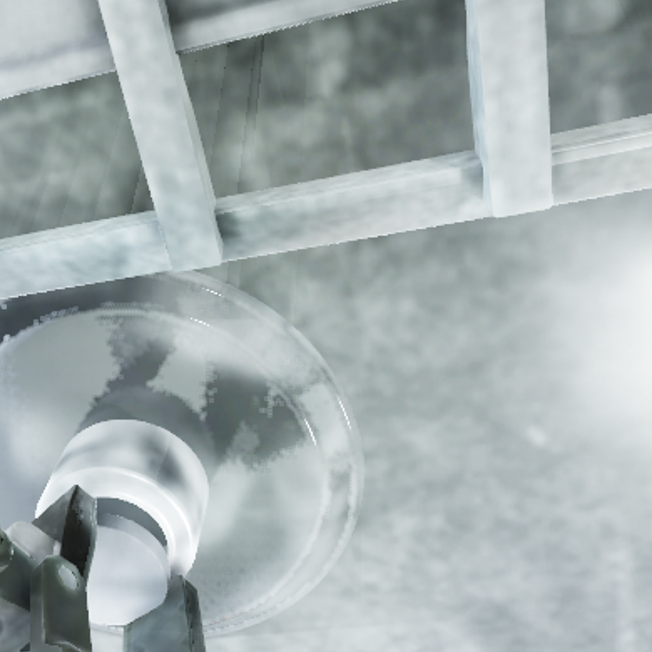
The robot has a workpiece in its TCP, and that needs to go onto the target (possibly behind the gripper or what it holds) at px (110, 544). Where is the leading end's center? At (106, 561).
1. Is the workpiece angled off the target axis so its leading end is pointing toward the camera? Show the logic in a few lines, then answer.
If it were straight, the workpiece would be seen about 44° from end-on
It's seen about 47° from end-on
Its back end leans 47 - 44 = 3° away from the camera, so its leading end points toward the camera
Answer: Yes

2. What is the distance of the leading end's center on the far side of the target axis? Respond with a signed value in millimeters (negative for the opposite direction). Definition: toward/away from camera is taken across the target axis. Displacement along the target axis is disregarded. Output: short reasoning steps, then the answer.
Leading end at (106, 561), target at (110, 544)
Gap along the axis ≈ 2.2 mm
Pushed straight on, it lands at (108, 555)
Its miss has a component of 11.6 px away from the camera
Scale that way ≈ 2.89 px/mm
Offset = 11.6 / 2.89 = 4.0 mm
Answer: 4.0

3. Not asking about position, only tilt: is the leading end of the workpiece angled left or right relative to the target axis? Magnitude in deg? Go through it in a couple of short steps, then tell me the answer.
Leading end at (106, 561)
10 mm back along its center line: (96, 591)
If it were straight, that would be at (96, 589)
The difference has a component of 1.0 px right
At about 3.96 px/mm, that's 1.0 / 3.96 = 0.3 mm
Its back end leans asin(0.3 / 10) = 2° that way, so its leading end points left
Answer: 2 degrees left
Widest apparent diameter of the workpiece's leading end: 130 px
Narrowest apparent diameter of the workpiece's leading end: 94 px
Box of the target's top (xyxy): [51, 493, 171, 591]
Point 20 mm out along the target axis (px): (90, 600)
